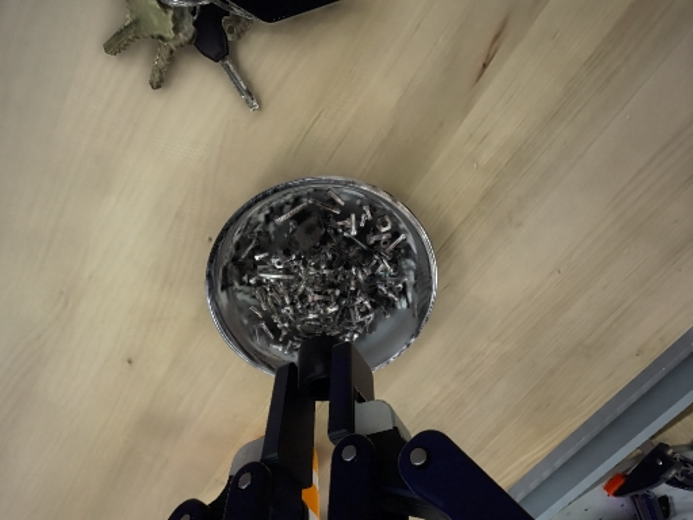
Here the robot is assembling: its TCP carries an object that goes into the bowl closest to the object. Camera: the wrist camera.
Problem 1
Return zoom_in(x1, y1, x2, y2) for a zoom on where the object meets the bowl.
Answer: zoom_in(80, 70, 480, 470)
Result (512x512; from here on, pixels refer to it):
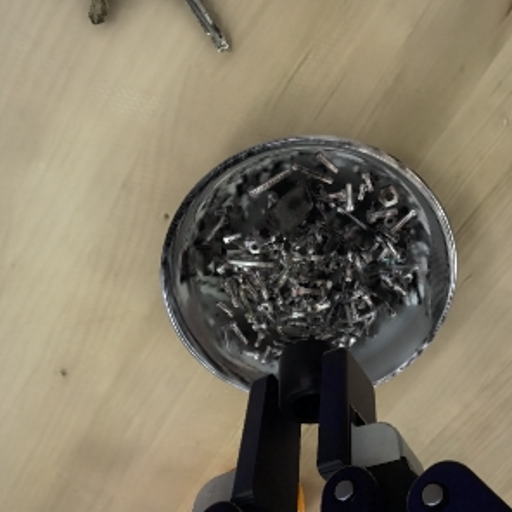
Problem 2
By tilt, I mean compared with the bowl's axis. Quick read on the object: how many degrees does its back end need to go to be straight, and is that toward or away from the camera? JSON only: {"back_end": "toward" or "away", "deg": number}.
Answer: {"back_end": "toward", "deg": 15}
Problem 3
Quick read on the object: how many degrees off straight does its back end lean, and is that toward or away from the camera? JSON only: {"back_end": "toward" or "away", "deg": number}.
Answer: {"back_end": "away", "deg": 15}
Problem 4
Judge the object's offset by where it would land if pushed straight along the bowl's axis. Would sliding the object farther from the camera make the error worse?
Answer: No
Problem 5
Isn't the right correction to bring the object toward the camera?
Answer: No
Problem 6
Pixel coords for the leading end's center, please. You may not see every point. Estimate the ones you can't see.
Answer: [310, 359]
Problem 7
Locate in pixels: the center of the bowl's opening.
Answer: [312, 287]
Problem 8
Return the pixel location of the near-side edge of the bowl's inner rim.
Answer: [309, 142]
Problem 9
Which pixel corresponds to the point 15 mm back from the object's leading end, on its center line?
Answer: [312, 400]
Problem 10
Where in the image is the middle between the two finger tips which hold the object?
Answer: [313, 384]
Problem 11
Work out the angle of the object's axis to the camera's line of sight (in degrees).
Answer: 52°
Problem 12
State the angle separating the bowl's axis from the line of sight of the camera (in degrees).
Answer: 28°
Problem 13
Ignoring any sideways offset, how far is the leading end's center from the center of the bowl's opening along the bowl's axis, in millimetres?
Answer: 73.6 mm
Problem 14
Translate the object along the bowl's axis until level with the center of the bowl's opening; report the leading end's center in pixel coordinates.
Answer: [309, 262]
